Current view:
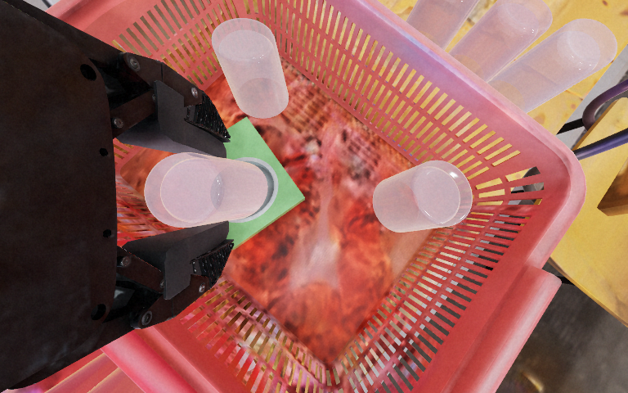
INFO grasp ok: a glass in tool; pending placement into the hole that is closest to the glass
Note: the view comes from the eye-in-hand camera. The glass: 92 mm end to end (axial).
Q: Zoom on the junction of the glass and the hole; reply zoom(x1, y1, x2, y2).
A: zoom(140, 110, 290, 260)
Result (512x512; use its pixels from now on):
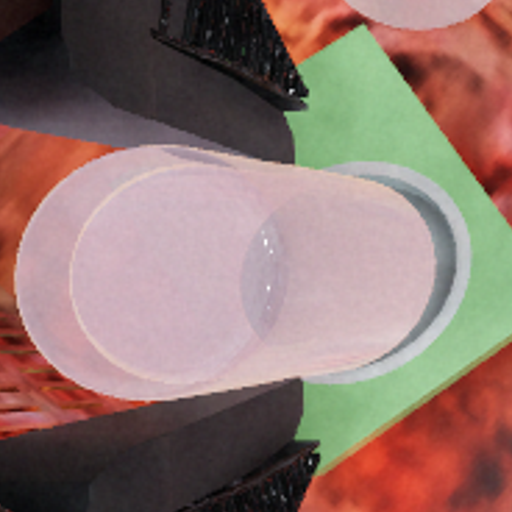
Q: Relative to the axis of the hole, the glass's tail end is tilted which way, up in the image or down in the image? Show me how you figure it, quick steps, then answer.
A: Leading end at (335, 275)
50 mm back along its center line: (251, 276)
If it were straight, that would be at (275, 240)
The difference has a component of 35.9 px down in the image
At about 4.06 px/mm, that's 35.9 / 4.06 = 8.8 mm
Its tail end leans asin(8.8 / 50) = 10° that way, so its leading end points up in the image
Answer: down
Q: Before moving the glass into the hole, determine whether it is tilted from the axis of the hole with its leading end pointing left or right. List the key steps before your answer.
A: Leading end at (335, 275)
50 mm back along its center line: (251, 276)
If it were straight, that would be at (275, 240)
The difference has a component of 22.5 px left
At about 4.2 px/mm, that's 22.5 / 4.2 = 5.4 mm
Its tail end leans asin(5.4 / 50) = 6° that way, so its leading end points right
Answer: right
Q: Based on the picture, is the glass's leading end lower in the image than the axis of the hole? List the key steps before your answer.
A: Leading end at (335, 275), hole at (350, 270)
Gap along the axis ≈ 8.0 mm
Pushed straight in, it lands at (342, 279)
Its miss has a component of 9.6 px down in the image
Scale that way ≈ 3.09 px/mm
Offset = 9.6 / 3.09 = 3.1 mm
Answer: yes
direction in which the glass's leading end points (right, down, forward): [0.06, -0.03, 1.00]
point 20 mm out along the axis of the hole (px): (332, 258)
